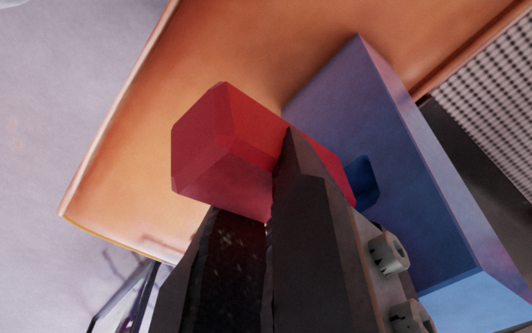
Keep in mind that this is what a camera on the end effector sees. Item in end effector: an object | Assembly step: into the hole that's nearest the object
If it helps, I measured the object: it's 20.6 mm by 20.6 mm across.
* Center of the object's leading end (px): x=318, y=195
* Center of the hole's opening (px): x=346, y=192
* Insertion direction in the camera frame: [0.78, 0.49, 0.40]
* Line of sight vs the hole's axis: 52.8°
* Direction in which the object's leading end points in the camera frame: [0.68, 0.34, 0.64]
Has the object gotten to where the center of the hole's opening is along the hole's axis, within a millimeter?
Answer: No
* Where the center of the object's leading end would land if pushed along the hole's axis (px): x=338, y=207
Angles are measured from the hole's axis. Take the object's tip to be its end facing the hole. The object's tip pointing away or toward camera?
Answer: away
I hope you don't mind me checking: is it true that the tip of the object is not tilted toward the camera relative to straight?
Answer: Yes
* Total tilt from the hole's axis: 17.5°
